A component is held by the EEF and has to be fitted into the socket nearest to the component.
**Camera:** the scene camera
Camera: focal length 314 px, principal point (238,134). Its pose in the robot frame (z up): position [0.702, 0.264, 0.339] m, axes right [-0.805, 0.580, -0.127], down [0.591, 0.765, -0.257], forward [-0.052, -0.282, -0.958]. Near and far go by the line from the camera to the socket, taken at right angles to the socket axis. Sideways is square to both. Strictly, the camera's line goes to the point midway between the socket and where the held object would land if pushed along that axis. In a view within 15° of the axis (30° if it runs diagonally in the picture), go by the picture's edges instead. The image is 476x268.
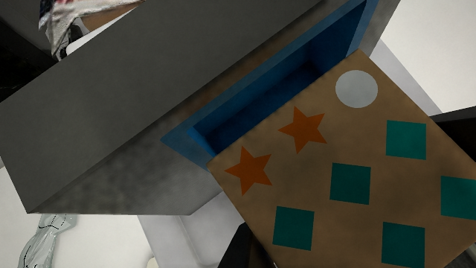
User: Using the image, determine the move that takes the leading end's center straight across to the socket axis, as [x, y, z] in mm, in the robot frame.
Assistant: [-2.7, 0.0, 11.8]
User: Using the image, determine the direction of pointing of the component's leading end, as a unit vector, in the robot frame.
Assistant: [0.00, -1.00, 0.00]
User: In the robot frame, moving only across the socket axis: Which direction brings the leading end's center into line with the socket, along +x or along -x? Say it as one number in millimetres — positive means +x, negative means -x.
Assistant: -2.7
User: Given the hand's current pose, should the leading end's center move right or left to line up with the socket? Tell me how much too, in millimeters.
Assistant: 5.0 mm right
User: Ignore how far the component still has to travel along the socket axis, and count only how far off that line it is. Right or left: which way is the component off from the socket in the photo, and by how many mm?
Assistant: Left, 5.0 mm
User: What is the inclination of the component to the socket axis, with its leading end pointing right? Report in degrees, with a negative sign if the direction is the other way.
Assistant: 0
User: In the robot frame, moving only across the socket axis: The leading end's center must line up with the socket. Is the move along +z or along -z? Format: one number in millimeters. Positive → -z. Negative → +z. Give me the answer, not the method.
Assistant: -11.8
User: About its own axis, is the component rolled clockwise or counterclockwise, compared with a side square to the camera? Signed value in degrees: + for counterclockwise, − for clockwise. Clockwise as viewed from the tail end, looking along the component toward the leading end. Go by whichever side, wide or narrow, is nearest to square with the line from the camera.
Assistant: -10
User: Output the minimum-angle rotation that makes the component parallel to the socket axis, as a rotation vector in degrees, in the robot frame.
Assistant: [0, 0, 0]
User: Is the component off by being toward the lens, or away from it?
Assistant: Away from the lens, 11.1 mm.
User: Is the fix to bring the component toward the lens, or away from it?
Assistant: Toward the lens, 11.1 mm.
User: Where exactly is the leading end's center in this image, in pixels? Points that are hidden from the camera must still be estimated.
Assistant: (282,128)
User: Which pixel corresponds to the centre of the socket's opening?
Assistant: (279,103)
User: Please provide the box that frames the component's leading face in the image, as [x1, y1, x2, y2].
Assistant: [202, 44, 359, 182]
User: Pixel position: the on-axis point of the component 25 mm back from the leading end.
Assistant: (325,181)
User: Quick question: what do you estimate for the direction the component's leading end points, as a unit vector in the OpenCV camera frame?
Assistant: [-0.58, -0.76, 0.28]
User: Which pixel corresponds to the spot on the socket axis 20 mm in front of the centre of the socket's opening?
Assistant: (316,148)
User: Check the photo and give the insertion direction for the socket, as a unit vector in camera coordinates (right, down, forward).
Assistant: [-0.58, -0.76, 0.28]
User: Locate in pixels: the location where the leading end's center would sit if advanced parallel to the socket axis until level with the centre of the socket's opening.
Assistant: (273,118)
